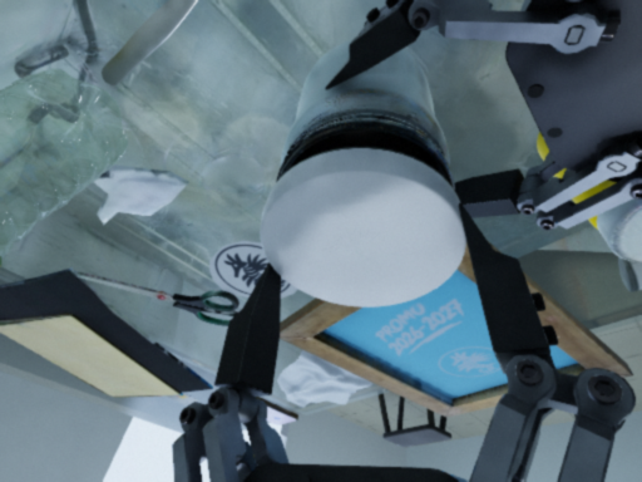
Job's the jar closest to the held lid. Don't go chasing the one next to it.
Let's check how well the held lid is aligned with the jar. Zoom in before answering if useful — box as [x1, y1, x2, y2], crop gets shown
[190, 30, 550, 390]
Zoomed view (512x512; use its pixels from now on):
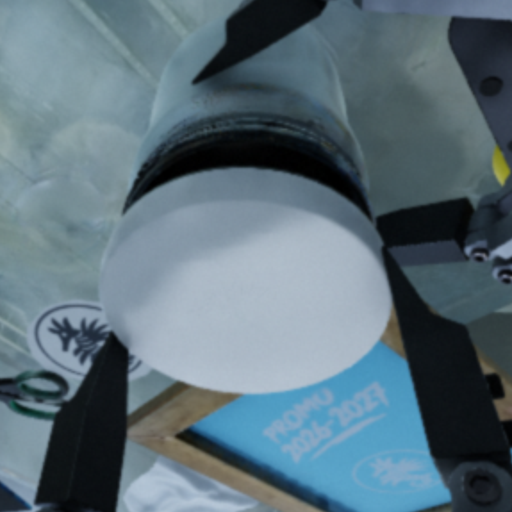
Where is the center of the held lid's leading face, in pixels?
(240, 287)
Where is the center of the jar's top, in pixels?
(243, 256)
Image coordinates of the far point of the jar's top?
(241, 339)
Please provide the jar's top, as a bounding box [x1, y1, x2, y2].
[122, 137, 375, 339]
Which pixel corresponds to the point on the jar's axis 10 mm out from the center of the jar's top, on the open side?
(243, 275)
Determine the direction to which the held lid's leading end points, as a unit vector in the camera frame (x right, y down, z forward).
[0.12, -0.73, 0.68]
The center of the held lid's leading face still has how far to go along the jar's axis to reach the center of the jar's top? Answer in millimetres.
16 mm
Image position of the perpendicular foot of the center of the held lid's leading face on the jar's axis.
(243, 287)
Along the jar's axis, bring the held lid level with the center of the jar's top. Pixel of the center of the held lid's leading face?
(241, 256)
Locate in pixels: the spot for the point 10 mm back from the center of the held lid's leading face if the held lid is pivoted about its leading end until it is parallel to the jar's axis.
(240, 309)
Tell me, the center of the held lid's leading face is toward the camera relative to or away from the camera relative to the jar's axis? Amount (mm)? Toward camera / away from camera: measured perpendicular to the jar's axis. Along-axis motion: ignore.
0 mm
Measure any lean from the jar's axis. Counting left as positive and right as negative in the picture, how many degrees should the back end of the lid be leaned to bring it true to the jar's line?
-2°
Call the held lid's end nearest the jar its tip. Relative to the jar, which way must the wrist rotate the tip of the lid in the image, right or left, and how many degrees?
Left, 2 degrees
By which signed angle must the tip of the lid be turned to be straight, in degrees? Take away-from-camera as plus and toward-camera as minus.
+3°
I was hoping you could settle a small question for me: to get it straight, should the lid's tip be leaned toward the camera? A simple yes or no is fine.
No
